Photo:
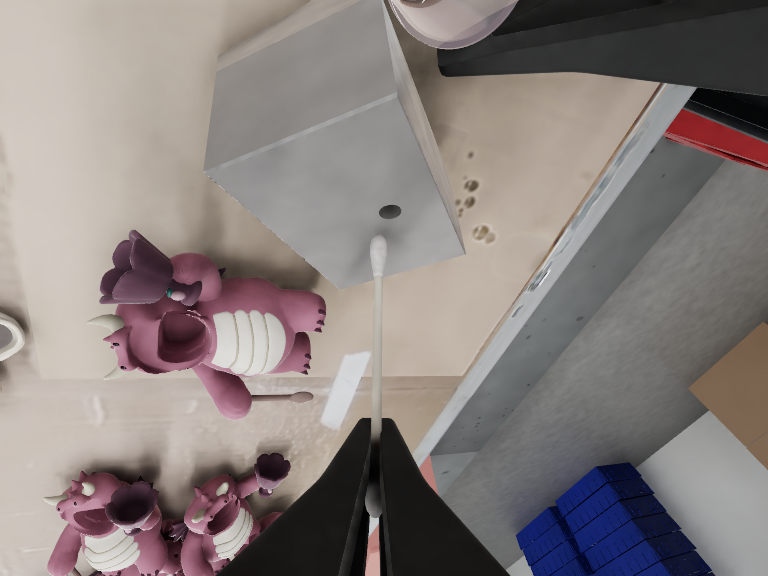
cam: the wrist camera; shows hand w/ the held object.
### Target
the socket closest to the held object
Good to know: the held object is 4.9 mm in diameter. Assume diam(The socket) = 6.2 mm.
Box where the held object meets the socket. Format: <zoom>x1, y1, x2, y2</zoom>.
<zoom>310, 190, 460, 340</zoom>
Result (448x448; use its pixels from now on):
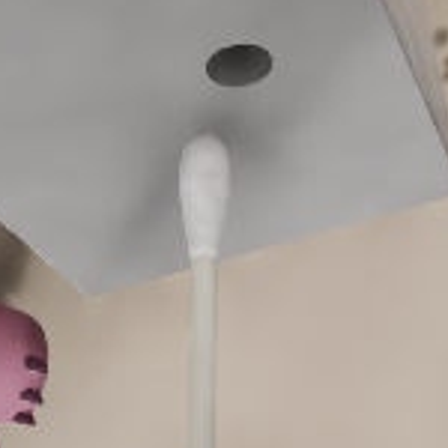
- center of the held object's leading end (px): [205, 132]
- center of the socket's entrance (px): [239, 65]
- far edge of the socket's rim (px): [241, 86]
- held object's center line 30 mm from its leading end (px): [202, 423]
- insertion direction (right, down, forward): [-0.10, -0.88, 0.46]
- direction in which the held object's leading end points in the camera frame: [0.00, -0.91, 0.42]

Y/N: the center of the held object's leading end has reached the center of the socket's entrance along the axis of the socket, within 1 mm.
yes
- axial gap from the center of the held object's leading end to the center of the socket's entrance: 0.2 mm
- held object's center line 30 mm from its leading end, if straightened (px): [237, 416]
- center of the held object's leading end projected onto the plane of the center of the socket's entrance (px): [205, 130]

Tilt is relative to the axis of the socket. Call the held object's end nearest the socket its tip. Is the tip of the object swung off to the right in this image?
Yes.

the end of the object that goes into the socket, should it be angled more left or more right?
left

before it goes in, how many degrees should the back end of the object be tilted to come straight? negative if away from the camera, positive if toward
+2.4°

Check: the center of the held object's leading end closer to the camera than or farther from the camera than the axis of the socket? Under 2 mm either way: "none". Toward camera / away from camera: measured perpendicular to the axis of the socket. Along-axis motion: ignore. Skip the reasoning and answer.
farther
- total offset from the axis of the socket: 10.3 mm
